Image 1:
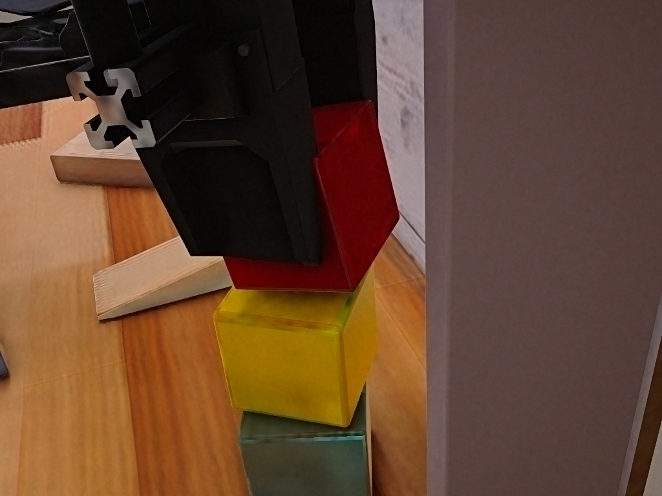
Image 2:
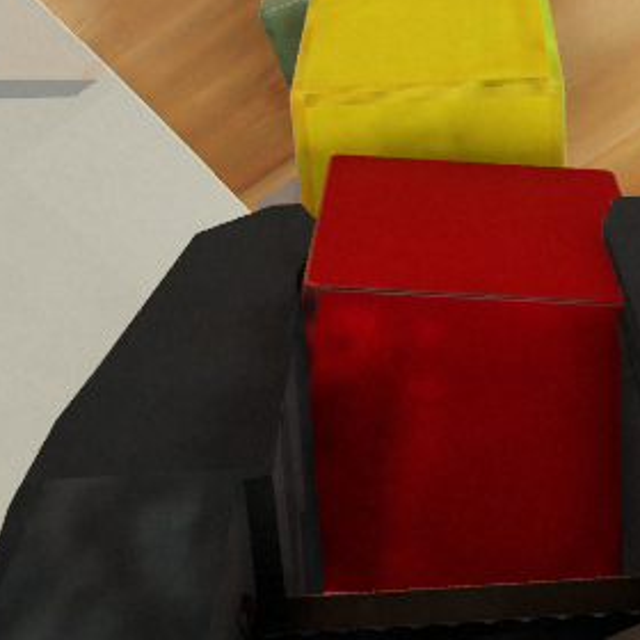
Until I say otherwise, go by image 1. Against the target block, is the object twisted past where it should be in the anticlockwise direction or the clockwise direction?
clockwise
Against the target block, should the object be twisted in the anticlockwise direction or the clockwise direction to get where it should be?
anticlockwise
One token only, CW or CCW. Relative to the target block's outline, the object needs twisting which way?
CCW
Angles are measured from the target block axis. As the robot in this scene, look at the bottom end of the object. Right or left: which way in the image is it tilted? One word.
right
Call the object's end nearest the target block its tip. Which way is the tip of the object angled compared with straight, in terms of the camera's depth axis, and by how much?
Toward the camera, 4°
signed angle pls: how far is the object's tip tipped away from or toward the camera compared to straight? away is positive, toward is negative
-4°
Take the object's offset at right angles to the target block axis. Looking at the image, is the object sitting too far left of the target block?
No
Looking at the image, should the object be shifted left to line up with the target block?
Yes
